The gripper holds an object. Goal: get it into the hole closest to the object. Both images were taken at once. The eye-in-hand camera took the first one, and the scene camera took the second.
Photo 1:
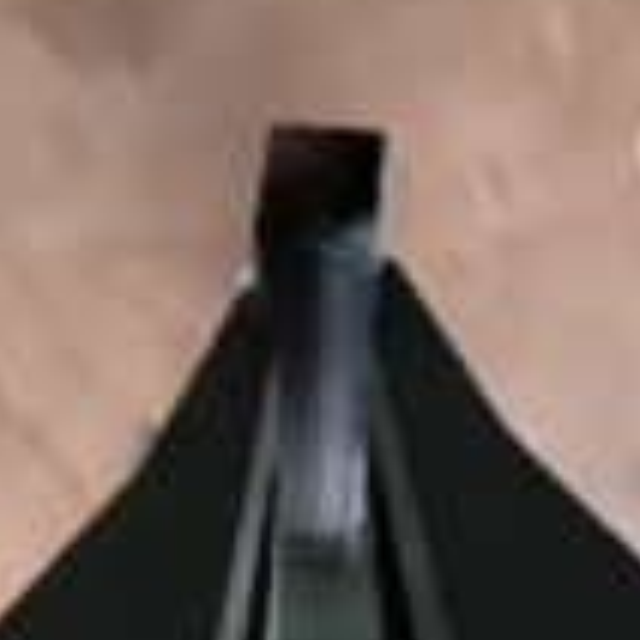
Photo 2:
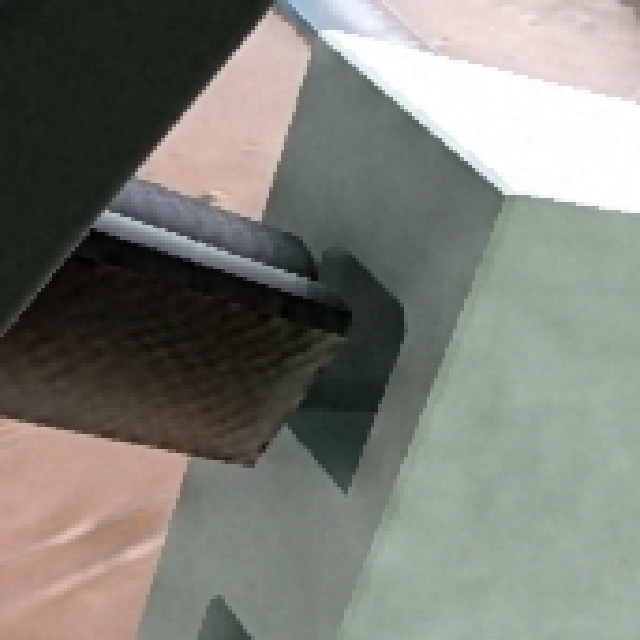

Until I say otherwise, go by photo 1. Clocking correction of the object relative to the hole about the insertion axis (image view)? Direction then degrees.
CCW 8 deg
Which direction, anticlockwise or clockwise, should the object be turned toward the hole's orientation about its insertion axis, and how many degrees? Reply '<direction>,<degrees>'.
anticlockwise,8
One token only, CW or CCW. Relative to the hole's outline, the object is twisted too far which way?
CW
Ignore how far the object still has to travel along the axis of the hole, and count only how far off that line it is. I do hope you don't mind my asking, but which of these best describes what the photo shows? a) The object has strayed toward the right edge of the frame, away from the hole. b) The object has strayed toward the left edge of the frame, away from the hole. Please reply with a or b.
a
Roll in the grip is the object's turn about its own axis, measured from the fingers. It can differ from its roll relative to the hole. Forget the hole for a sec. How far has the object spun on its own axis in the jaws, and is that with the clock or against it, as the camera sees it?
7 degrees with the clock
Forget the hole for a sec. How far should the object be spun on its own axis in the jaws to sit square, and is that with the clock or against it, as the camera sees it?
7 degrees against the clock
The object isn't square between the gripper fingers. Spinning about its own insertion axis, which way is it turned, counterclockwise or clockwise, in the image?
clockwise
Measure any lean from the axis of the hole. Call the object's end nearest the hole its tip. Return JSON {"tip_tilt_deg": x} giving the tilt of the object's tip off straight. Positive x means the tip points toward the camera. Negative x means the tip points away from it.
{"tip_tilt_deg": -14}
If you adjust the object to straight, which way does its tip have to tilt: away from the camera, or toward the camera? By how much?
Toward the camera, 14 degrees
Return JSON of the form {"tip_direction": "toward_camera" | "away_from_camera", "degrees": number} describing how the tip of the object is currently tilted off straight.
{"tip_direction": "away_from_camera", "degrees": 14}
